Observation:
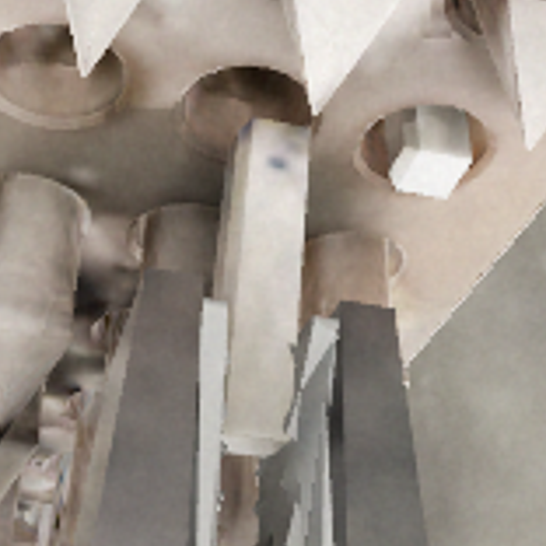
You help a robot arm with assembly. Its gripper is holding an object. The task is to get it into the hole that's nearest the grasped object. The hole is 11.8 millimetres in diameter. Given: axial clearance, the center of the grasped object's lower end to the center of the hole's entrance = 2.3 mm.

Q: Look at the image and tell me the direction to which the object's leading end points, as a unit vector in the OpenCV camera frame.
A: [0.06, -0.89, 0.46]

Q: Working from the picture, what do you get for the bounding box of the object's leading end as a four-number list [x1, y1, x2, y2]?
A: [225, 114, 310, 159]

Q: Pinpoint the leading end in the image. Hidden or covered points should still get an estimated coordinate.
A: (267,137)

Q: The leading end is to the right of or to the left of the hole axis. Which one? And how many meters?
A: right, 0.0018 m

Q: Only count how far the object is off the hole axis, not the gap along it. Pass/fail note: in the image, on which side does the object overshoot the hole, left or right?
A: Right

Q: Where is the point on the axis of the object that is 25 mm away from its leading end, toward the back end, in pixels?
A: (242,422)

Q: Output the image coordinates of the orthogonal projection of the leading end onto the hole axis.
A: (247,137)

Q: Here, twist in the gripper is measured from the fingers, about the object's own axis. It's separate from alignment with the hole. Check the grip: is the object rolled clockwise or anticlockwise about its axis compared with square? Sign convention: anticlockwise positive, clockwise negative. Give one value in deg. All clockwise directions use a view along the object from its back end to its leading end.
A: 0

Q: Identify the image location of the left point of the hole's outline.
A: (178,115)

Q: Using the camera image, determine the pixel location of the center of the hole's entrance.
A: (247,116)

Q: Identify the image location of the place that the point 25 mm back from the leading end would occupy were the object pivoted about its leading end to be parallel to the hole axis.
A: (265,402)

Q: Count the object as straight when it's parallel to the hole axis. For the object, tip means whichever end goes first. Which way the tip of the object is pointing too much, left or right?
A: It points too much to the right.

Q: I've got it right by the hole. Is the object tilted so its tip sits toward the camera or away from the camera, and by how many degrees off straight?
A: Tip toward the camera, 10°
